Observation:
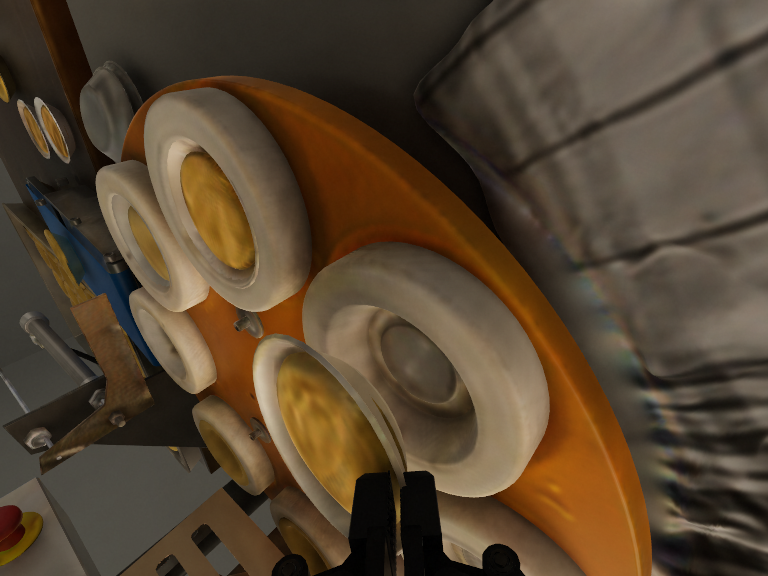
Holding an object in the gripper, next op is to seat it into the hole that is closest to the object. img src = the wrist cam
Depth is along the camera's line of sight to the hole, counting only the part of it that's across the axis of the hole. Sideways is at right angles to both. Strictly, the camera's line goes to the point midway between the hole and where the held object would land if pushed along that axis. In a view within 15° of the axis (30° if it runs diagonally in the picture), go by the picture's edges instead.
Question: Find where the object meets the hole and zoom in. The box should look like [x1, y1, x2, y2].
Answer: [250, 160, 640, 550]
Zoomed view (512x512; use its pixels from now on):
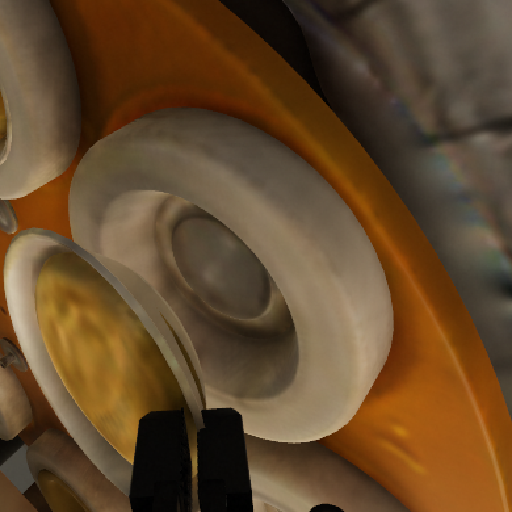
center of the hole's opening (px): (189, 299)
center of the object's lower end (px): (136, 341)
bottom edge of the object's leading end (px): (196, 426)
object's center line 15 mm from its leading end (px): (89, 376)
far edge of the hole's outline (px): (148, 337)
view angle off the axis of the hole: 58°
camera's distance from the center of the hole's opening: 16.2 cm
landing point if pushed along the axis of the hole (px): (195, 287)
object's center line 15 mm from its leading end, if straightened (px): (92, 381)
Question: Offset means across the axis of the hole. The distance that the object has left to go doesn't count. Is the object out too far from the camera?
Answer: No
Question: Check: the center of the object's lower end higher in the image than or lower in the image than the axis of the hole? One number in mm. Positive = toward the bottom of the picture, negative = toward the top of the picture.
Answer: -1.4
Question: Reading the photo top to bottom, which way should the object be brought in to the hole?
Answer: Toward the bottom
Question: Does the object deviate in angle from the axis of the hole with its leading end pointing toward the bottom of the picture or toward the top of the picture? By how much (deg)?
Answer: down, 5°
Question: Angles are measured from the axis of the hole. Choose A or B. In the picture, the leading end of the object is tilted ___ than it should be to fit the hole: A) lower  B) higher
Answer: A
